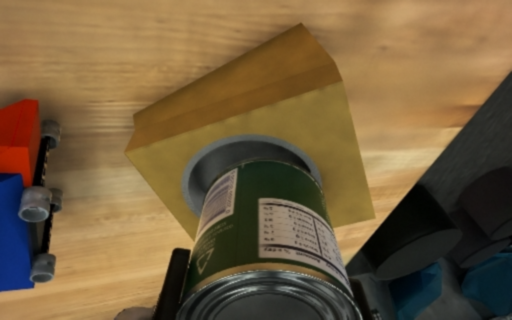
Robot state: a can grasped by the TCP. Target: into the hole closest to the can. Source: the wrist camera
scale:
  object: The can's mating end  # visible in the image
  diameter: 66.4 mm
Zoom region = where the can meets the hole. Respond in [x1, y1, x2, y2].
[40, 20, 340, 320]
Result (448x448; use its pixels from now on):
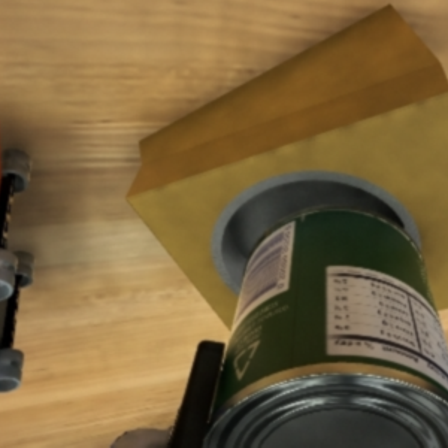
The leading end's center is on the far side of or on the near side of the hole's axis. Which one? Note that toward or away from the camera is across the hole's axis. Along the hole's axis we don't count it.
far side
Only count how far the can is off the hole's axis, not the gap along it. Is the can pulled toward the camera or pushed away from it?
pushed
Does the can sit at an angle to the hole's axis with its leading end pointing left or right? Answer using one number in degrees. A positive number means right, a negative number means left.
0
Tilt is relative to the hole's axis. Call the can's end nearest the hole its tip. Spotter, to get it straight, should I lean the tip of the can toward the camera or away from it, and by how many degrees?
Toward the camera, 11°
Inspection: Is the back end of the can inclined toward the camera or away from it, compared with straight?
The back end is inclined 11° toward the camera.
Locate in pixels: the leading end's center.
[334, 284]
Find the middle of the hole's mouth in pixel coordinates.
[315, 256]
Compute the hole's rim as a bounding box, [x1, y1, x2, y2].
[221, 180, 410, 316]
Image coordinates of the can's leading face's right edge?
[425, 284]
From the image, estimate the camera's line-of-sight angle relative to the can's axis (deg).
36
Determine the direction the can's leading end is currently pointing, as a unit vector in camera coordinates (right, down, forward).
[0.00, -0.47, 0.88]
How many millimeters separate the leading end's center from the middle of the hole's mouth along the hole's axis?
8 mm
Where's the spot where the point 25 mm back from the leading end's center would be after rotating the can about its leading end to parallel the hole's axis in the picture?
[335, 341]
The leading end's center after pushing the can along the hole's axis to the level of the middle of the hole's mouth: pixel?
[334, 268]
